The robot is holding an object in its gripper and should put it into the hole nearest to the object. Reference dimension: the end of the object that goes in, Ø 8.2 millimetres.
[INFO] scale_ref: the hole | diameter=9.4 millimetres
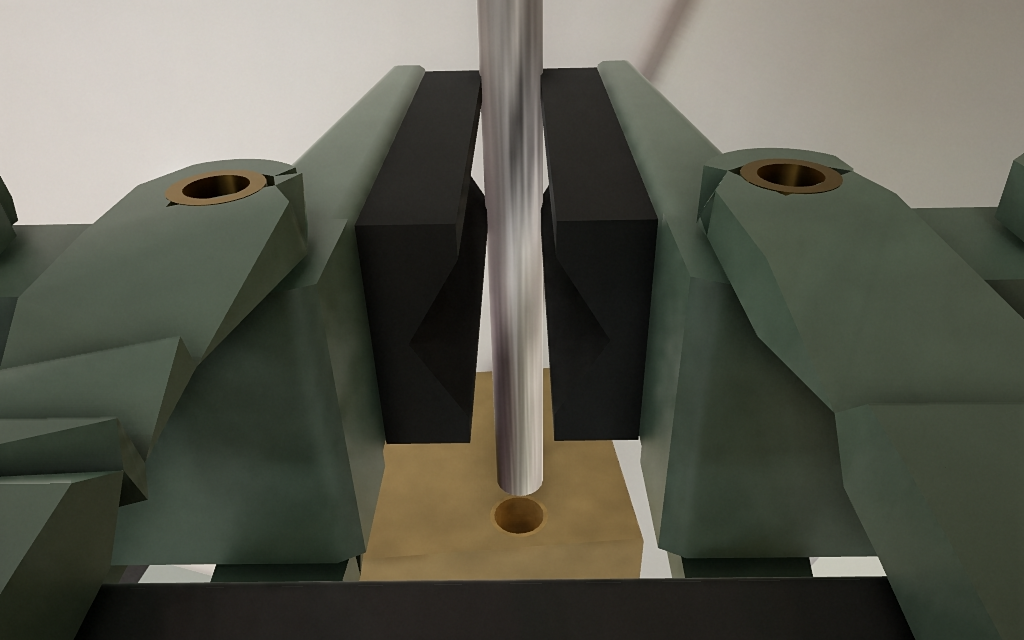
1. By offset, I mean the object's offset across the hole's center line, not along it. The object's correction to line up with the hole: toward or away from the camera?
Away

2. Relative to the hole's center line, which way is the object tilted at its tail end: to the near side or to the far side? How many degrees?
1 degree to the near side

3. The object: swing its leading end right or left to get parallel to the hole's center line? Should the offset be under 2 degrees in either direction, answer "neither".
neither
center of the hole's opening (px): (519, 515)
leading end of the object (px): (519, 480)
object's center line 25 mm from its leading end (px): (517, 365)
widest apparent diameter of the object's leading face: 46 px
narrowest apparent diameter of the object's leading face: 32 px
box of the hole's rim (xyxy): [494, 497, 543, 533]
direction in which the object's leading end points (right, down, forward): [0.02, 0.86, 0.51]
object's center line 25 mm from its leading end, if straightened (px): (518, 364)
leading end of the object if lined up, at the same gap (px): (518, 468)
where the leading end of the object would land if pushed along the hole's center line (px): (520, 527)
